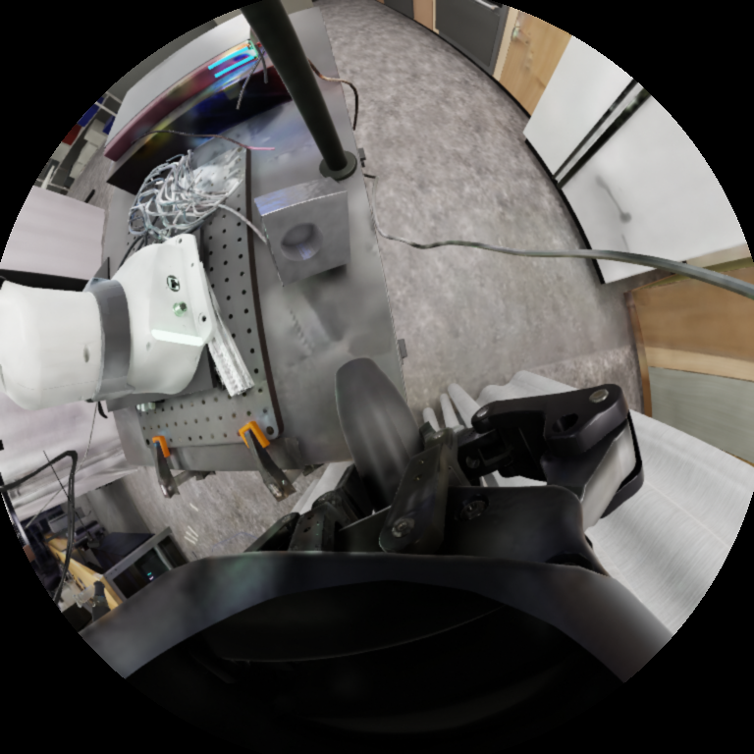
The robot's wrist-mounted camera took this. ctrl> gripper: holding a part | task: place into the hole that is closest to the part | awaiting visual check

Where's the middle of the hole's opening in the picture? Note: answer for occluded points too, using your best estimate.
(302, 242)
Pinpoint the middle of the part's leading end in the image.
(354, 368)
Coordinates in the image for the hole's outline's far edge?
(310, 257)
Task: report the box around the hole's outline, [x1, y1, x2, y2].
[280, 222, 323, 260]
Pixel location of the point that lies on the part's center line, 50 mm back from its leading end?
(387, 446)
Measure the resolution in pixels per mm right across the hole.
1.1
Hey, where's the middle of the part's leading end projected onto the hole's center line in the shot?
(375, 362)
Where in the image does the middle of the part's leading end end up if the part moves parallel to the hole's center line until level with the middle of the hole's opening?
(287, 244)
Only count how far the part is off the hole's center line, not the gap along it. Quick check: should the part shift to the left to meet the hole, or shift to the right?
It should shift to the right.
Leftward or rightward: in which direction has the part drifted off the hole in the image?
Leftward
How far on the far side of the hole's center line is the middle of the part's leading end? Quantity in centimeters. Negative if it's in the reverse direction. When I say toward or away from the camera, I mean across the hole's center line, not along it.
-0.70
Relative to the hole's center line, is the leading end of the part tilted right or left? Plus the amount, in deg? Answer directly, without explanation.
right, 5.3°
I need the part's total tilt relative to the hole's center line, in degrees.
5.4°
